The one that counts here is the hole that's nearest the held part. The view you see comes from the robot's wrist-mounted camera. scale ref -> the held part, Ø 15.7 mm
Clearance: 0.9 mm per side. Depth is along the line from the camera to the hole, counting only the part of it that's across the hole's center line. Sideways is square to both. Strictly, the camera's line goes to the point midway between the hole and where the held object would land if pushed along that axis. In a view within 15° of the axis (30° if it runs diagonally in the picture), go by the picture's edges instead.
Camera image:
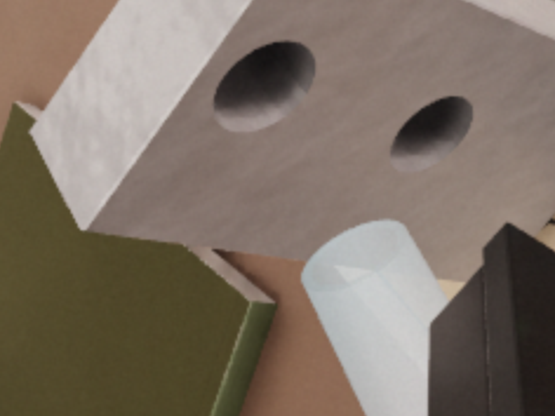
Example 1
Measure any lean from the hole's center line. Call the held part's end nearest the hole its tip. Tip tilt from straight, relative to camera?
3.5° toward the camera.

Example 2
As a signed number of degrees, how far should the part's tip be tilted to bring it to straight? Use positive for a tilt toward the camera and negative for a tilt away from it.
-3.5°

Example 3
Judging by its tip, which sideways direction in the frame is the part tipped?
Right

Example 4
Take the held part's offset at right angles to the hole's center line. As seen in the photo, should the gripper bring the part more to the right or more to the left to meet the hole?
It should bring it more to the right.
